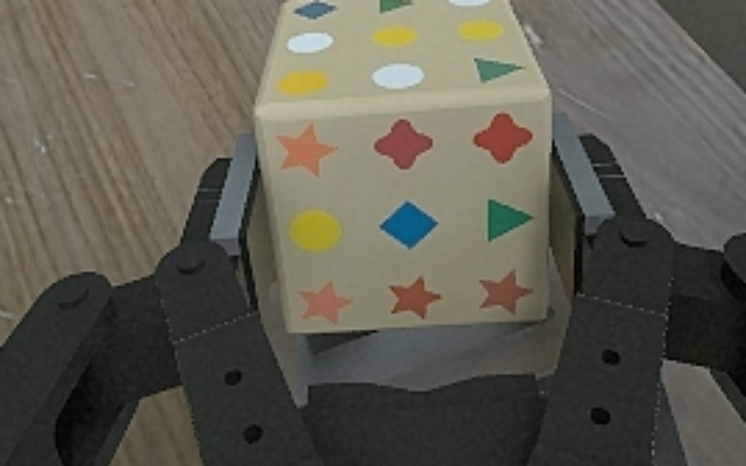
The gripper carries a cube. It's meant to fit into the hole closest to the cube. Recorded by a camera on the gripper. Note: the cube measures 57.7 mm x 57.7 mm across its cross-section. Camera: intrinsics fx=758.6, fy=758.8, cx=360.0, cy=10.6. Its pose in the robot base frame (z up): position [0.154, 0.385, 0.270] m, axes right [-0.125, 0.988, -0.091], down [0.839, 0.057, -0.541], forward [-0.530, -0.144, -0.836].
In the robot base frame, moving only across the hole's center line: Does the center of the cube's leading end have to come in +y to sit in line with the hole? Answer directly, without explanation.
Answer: No
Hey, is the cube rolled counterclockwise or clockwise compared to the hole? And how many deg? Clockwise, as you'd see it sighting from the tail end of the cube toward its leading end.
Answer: Clockwise, 11°
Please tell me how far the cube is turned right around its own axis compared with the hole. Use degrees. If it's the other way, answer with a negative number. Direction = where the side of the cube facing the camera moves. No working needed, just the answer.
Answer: -11
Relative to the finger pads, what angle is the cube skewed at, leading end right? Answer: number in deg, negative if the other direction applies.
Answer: 0
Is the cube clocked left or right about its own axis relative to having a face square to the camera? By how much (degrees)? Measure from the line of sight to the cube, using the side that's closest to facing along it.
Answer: 0°
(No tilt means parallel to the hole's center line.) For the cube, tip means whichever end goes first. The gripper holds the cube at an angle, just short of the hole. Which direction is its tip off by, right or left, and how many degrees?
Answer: Left, 10 degrees
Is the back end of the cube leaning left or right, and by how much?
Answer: Right, 10°
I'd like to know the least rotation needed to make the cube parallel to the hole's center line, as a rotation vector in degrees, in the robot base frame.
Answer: [14, -18, 8]
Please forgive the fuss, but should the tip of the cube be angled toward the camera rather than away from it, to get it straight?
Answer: Yes
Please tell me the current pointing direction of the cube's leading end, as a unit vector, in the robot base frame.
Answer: [0.56, 0.08, -0.82]
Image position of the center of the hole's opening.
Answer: [409, 309]
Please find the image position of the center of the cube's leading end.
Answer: [409, 244]
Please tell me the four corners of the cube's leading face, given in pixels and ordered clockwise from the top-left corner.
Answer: [305, 184], [503, 171], [547, 324], [286, 339]
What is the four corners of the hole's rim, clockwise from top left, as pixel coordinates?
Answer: [295, 303], [486, 236], [559, 315], [301, 410]
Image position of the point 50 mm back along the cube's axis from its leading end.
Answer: [396, 67]
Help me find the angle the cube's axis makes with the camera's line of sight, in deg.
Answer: 50°
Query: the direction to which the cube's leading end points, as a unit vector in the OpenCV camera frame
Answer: [0.08, 0.92, 0.38]
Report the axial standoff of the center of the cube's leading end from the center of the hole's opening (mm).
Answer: 16 mm
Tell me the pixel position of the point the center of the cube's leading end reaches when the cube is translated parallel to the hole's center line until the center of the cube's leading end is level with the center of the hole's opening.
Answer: [428, 305]
